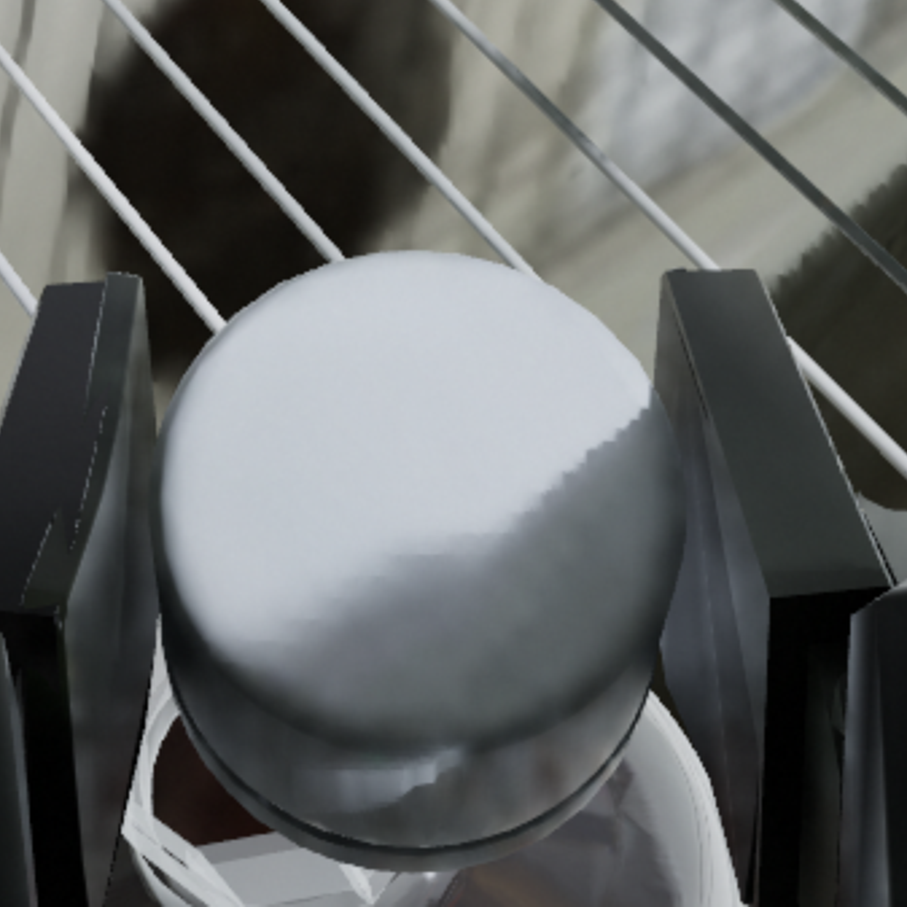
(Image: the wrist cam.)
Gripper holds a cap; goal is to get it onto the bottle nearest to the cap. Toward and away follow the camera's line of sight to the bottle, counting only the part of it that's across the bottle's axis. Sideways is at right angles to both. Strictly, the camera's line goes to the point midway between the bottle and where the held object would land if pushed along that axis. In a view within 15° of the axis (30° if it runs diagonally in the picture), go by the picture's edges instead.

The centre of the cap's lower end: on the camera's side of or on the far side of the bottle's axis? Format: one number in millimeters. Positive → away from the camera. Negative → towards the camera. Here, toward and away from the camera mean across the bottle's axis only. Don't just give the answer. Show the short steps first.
Lower end at [408, 621], bottle at [241, 683]
Gap along the axis ≈ 15.2 mm
Pushed straight on, it lands at [436, 700]
Its miss has a component of 101.1 px towards the camera
Scale that way ≈ 13.49 px/mm
Offset = 101.1 / 13.49 = 7.5 mm
Final answer: -7.5
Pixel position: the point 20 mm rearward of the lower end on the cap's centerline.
[405, 484]
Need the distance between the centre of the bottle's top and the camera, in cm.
14.9 cm
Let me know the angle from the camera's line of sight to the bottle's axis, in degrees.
23°
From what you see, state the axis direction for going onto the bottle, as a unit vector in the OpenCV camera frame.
[0.17, 0.51, 0.84]
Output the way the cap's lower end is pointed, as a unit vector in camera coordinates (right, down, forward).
[0.05, 0.53, 0.85]
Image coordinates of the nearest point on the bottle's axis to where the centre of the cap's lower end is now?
[194, 604]
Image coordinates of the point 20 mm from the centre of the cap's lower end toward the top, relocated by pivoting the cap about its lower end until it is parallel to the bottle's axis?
[362, 490]
